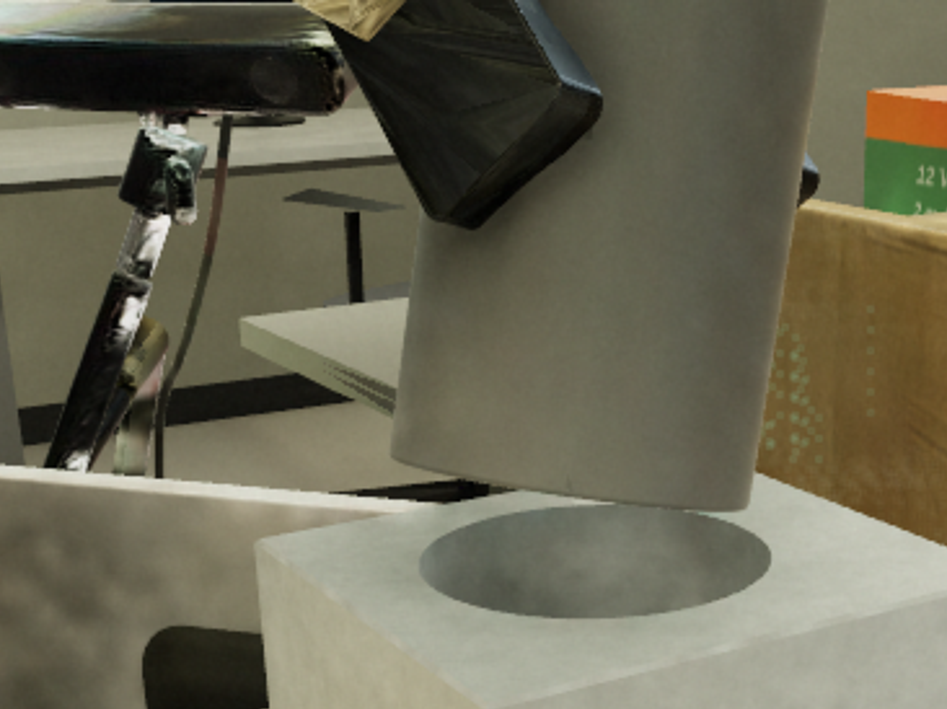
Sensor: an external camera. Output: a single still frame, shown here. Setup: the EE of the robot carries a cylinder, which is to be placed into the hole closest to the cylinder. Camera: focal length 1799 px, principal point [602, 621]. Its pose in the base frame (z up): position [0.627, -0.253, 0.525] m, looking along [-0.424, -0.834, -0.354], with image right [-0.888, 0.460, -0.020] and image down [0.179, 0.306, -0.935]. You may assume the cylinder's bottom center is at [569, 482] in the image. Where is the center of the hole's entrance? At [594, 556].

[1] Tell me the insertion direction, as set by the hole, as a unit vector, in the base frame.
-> [0.00, 0.00, -1.00]
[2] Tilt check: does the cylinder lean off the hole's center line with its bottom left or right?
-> Left
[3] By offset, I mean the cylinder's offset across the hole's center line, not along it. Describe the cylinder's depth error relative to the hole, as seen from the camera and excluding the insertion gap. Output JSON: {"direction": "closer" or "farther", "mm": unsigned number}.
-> {"direction": "closer", "mm": 6.2}
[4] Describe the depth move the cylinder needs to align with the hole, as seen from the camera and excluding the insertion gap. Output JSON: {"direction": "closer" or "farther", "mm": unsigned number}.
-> {"direction": "farther", "mm": 6.2}
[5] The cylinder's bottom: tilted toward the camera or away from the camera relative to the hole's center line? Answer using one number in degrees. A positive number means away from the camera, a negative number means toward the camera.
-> -12
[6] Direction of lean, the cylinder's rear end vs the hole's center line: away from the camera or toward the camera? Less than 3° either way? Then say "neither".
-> Away
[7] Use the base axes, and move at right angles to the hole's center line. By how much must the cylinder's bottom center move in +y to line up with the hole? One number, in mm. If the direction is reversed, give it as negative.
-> -4.3
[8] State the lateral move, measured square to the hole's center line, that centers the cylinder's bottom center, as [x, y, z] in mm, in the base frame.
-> [-5.3, -4.3, 0.0]
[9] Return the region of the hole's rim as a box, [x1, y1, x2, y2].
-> [418, 505, 770, 618]
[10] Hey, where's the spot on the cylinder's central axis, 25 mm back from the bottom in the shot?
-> [599, 270]
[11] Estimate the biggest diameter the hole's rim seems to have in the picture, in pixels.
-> 352 px
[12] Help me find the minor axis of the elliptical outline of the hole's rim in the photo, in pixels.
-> 114 px
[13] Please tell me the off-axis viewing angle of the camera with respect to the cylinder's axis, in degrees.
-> 86°
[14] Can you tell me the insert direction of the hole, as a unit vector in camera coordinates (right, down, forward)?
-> [0.02, 0.93, 0.35]
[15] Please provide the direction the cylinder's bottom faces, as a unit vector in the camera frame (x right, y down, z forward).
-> [-0.15, 0.98, 0.15]
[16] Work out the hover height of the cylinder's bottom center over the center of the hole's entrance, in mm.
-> 11.4 mm
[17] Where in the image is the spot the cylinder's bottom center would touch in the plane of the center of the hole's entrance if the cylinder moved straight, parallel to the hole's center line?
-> [571, 573]
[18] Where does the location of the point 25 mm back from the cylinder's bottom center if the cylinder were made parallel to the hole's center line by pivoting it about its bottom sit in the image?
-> [563, 271]
